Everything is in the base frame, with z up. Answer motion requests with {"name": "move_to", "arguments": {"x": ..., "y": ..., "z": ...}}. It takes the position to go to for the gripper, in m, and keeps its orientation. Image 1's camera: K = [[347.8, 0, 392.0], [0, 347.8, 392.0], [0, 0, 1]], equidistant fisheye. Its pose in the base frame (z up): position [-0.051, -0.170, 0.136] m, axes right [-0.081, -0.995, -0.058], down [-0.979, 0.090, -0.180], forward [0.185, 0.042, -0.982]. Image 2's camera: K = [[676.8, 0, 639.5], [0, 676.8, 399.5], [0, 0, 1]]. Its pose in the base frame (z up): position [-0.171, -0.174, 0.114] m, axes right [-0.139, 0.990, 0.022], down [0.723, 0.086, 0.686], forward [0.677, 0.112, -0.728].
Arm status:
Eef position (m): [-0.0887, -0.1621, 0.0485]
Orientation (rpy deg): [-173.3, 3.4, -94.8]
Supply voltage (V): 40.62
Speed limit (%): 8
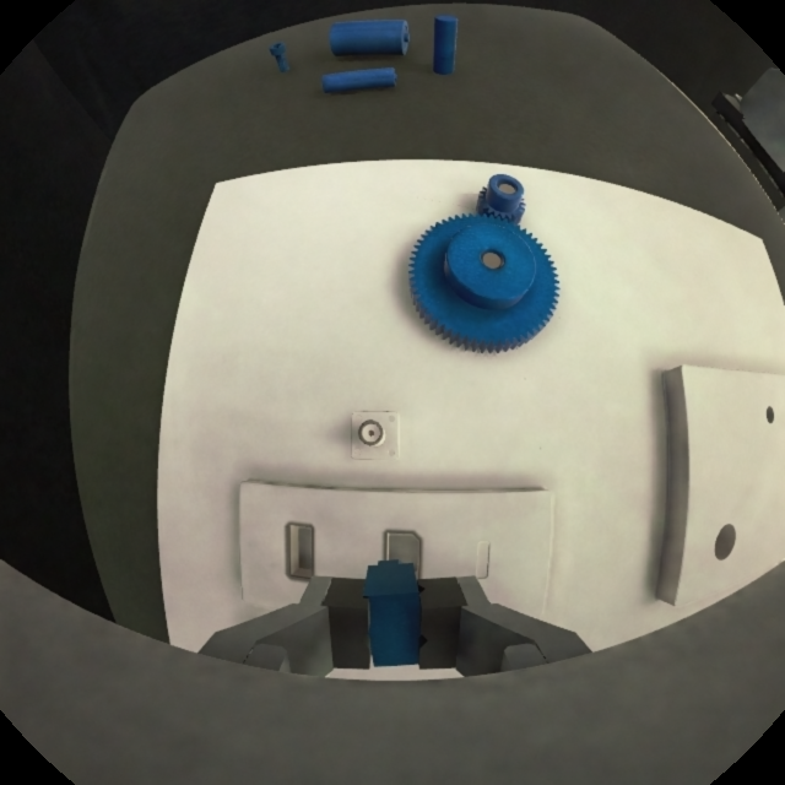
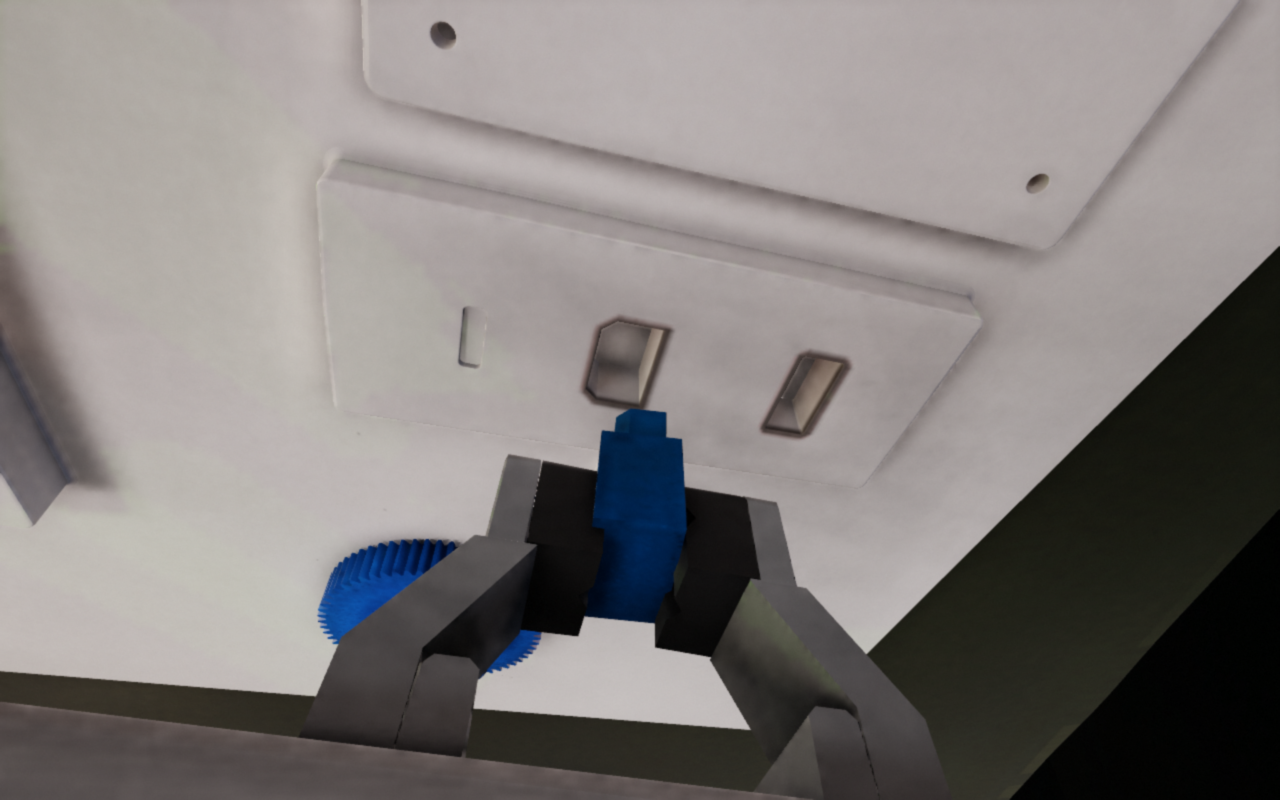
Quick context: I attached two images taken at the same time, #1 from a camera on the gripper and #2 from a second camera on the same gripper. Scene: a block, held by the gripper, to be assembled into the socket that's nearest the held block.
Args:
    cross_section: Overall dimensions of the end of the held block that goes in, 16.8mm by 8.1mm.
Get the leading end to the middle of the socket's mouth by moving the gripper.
{"name": "move_to", "arguments": {"x": -0.0878, "y": -0.1640, "z": 0.0267}}

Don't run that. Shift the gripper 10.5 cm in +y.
{"name": "move_to", "arguments": {"x": -0.0887, "y": -0.0571, "z": 0.0485}}
